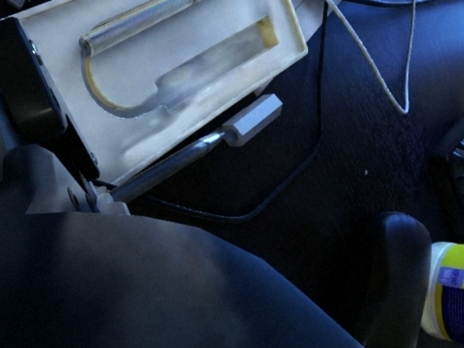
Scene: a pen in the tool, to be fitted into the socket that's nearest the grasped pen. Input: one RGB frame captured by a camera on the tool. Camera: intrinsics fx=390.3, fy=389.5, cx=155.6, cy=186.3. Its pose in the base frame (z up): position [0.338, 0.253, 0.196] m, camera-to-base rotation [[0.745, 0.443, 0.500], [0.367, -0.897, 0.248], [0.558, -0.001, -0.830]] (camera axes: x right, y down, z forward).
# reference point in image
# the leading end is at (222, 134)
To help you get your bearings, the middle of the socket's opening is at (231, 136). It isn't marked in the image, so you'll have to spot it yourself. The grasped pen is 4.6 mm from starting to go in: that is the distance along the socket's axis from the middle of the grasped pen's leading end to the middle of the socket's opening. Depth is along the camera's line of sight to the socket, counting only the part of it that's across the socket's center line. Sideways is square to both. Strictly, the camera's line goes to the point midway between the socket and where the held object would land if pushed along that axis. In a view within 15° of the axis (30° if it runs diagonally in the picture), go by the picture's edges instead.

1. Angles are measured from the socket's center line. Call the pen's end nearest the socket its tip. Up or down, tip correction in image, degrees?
Up 4°

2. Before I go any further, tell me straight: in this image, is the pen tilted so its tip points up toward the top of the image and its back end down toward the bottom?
No

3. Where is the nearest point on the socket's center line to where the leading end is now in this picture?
(227, 139)

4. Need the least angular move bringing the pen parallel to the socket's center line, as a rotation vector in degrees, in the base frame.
[6, -4, 7]

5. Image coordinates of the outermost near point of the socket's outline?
(236, 132)

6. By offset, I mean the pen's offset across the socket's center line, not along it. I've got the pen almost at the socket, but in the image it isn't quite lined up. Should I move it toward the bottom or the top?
bottom

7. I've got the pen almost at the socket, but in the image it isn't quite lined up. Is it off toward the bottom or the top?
top

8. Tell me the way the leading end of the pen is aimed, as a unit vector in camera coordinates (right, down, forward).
[0.68, -0.43, 0.60]

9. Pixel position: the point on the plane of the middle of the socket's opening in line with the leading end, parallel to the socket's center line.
(227, 130)

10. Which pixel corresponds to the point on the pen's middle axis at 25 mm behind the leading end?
(197, 149)

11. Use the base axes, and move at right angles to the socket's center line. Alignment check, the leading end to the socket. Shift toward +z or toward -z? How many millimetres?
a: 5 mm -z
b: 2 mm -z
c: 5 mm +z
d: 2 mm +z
d

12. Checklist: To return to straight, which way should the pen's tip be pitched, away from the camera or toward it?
The tip should be pitched 9° toward the camera.

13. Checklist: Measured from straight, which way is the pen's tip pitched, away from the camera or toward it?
The tip is pitched 9° away from the camera.

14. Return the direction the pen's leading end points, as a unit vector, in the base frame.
[0.61, 0.78, -0.12]
